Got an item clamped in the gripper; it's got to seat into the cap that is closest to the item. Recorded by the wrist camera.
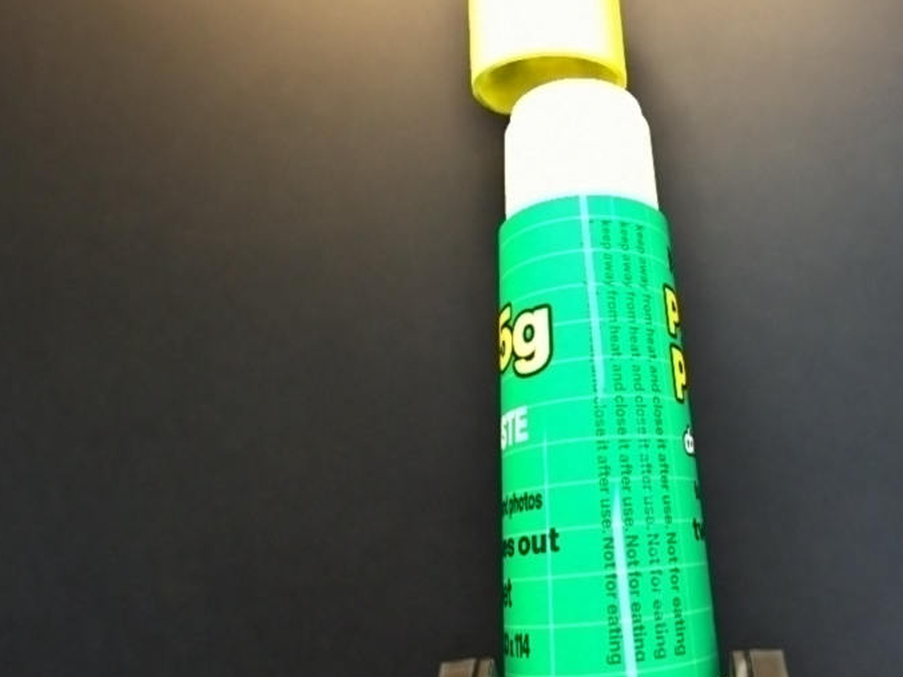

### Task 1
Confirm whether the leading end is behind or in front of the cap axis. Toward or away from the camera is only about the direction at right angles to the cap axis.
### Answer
in front

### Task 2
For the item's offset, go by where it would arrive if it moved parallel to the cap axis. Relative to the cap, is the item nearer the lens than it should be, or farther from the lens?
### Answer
Nearer

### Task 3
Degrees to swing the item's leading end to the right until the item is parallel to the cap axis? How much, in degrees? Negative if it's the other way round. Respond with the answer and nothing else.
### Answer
-0.5

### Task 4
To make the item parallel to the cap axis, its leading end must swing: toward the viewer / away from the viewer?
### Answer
toward

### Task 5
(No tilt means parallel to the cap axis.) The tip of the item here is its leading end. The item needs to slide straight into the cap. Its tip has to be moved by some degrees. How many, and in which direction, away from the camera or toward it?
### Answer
11.9 degrees, toward the camera.
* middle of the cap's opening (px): [550, 89]
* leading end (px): [576, 117]
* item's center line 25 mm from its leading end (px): [584, 236]
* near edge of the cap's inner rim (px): [546, 55]
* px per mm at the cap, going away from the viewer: 2.2
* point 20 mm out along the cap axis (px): [556, 187]
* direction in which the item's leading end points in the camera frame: [-0.08, -0.91, 0.40]
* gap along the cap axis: 7.5 mm
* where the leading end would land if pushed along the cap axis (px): [573, 80]
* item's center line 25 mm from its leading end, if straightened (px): [585, 245]
